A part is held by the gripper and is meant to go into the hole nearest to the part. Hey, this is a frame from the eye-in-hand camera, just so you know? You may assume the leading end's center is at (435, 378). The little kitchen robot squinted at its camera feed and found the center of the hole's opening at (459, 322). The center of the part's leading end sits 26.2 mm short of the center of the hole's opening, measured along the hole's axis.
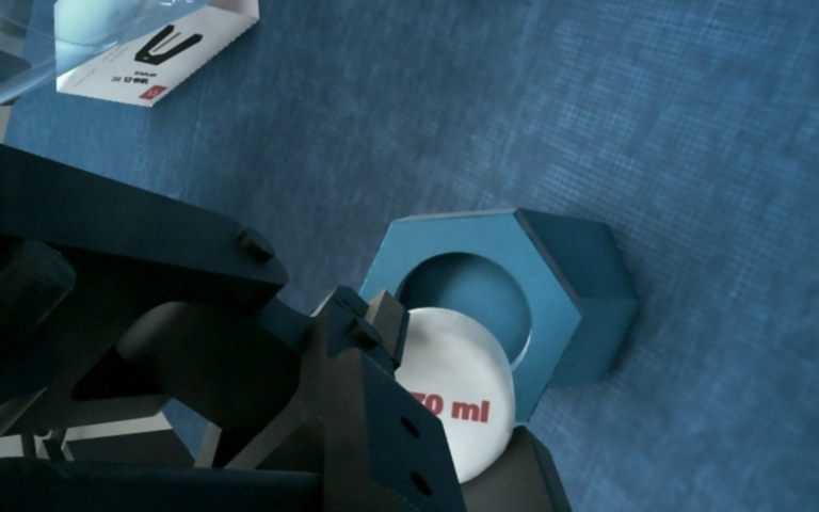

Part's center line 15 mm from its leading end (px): (431, 409)
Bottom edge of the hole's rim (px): (459, 391)
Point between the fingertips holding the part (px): (427, 413)
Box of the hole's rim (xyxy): [390, 252, 531, 391]
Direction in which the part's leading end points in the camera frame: [0.09, -0.23, 0.97]
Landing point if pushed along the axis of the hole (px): (451, 350)
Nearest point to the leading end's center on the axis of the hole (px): (445, 346)
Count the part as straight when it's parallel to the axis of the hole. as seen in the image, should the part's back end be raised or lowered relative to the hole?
it should be raised.
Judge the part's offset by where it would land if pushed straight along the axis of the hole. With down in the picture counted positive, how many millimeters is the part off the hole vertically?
7.1 mm
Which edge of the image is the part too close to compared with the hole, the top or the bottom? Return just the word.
bottom
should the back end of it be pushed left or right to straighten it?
left
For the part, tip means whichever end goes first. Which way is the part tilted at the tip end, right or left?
Left
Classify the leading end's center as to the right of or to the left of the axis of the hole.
Left
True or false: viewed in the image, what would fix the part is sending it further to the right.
True
